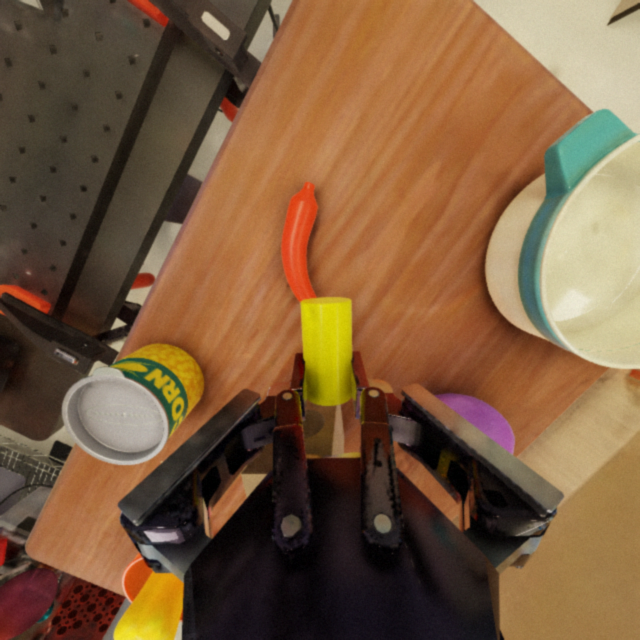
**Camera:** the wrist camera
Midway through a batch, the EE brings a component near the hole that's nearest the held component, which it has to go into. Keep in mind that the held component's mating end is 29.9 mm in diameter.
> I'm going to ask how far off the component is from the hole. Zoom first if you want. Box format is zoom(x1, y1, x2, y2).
zoom(220, 290, 440, 510)
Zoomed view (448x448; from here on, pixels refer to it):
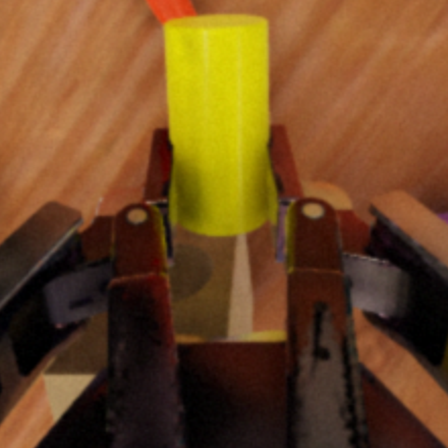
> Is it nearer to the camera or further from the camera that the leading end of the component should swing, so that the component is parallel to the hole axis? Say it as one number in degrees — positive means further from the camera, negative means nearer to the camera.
3.1
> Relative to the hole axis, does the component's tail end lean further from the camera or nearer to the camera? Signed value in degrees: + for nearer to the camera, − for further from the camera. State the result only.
-3.1
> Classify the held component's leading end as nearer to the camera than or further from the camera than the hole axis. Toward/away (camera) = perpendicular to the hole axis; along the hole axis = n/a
Nearer
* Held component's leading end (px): (222, 211)
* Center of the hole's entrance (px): (166, 271)
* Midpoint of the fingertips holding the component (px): (220, 150)
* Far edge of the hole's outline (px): (165, 244)
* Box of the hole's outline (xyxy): [119, 243, 212, 304]
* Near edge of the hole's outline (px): (168, 303)
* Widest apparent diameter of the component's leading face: 96 px
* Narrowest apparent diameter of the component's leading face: 46 px
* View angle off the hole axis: 54.5°
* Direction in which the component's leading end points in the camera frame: [0.04, 0.98, 0.20]
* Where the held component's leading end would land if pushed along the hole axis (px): (229, 272)
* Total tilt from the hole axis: 5.9°
